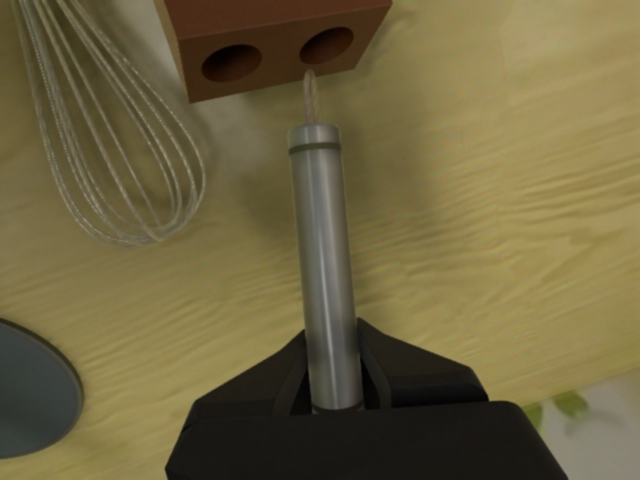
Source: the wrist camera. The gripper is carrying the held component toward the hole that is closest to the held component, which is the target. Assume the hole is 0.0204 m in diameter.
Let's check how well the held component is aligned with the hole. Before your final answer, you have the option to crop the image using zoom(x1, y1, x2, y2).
zoom(200, 0, 480, 280)
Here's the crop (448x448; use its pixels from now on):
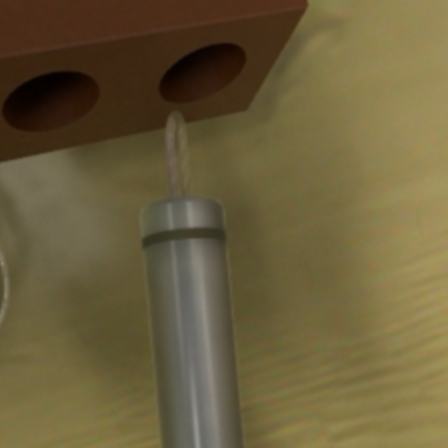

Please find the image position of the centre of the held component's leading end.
(173, 113)

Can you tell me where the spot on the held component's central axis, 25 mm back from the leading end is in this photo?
(183, 226)

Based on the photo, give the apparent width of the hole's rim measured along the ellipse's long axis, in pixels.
95

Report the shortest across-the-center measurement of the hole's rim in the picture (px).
47

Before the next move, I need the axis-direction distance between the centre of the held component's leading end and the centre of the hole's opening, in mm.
4.9

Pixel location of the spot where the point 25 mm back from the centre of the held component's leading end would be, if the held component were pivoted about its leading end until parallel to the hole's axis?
(211, 217)

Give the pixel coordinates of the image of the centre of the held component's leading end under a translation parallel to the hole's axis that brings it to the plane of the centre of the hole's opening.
(165, 92)

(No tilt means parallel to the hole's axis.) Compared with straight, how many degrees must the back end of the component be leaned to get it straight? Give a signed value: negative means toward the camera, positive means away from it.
-2°

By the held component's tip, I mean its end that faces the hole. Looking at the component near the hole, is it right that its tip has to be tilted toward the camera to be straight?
No

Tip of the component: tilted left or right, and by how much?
Right by 15°
